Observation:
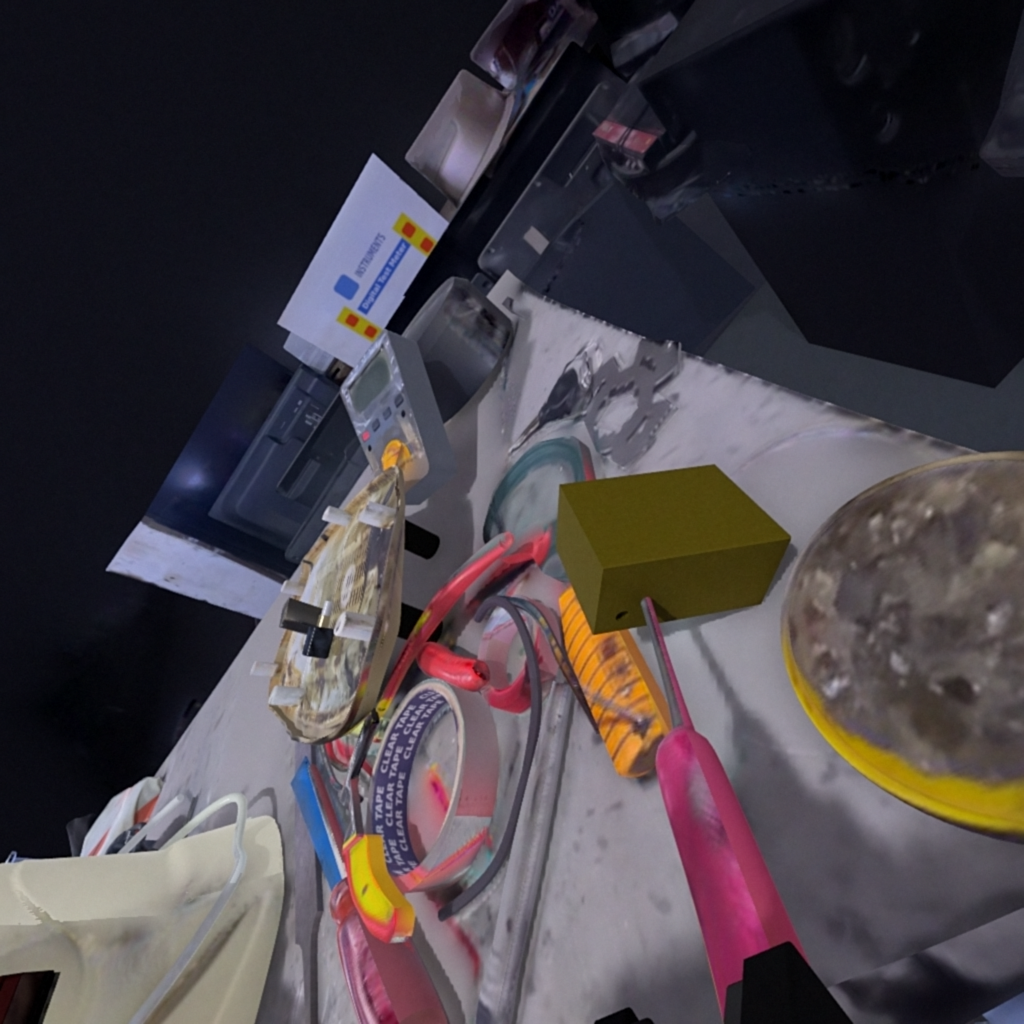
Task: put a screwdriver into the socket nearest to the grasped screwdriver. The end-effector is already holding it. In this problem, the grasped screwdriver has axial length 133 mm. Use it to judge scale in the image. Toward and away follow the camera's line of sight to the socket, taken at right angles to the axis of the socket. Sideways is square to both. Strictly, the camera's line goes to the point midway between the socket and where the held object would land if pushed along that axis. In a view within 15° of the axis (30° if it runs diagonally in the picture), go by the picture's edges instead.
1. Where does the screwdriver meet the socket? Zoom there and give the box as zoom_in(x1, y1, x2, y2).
zoom_in(590, 570, 730, 710)
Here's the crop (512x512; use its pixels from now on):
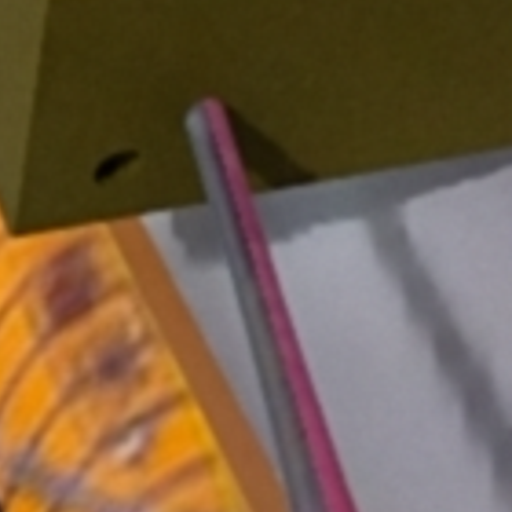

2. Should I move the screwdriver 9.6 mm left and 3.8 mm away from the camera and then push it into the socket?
Not yet. Swing the screwdriver's back end 7.1° right and 19.0° away from the camera, pivoting on its leading end. Then make that move, and guide it straight in.

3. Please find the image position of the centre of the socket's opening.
(118, 168)

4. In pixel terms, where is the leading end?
(204, 116)

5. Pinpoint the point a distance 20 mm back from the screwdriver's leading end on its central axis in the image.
(252, 253)

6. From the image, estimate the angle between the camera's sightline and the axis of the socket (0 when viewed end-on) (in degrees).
55.2

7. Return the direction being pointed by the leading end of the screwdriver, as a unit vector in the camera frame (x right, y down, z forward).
[0.06, -0.40, 0.91]

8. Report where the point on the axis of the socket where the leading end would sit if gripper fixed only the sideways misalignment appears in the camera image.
(125, 181)

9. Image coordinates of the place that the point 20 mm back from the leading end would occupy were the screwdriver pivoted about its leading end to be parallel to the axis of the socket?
(304, 289)

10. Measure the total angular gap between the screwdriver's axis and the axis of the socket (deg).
20.2
